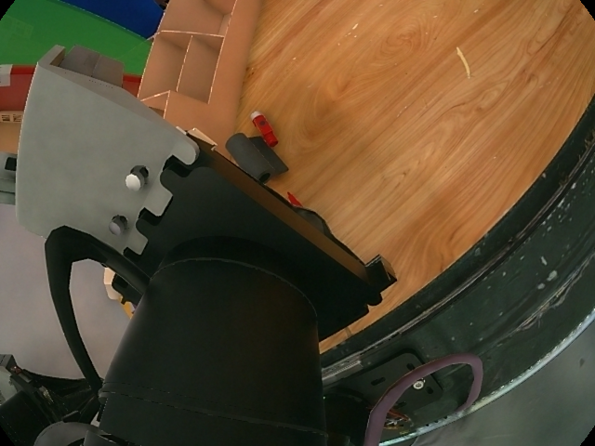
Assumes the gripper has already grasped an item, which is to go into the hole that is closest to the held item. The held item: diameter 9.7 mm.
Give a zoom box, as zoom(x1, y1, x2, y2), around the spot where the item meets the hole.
zoom(240, 120, 340, 220)
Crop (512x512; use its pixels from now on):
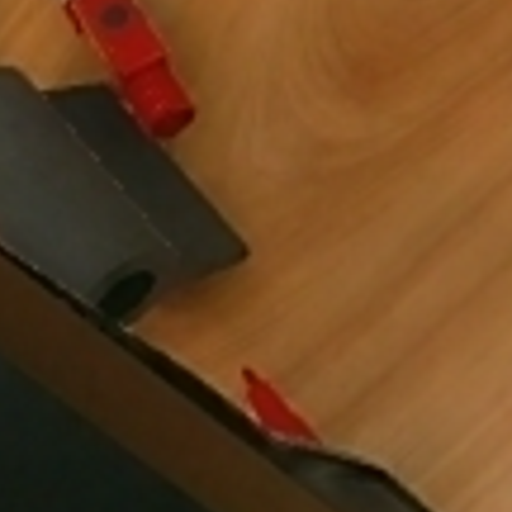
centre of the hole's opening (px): (125, 296)
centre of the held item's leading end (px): (244, 367)
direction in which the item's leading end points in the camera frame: [-0.46, -0.76, 0.46]
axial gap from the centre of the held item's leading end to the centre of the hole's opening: 23.7 mm
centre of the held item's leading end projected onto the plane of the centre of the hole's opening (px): (158, 263)

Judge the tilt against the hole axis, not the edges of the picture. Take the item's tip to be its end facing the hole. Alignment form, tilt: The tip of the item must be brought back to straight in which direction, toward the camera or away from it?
The tip must be brought back 15° toward the camera.

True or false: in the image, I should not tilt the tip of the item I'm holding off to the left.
False

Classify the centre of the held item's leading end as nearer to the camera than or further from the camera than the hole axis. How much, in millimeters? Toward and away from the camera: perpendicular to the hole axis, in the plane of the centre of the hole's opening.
1.7 mm nearer

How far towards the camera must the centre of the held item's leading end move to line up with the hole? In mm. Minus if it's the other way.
-1.7
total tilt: 16°
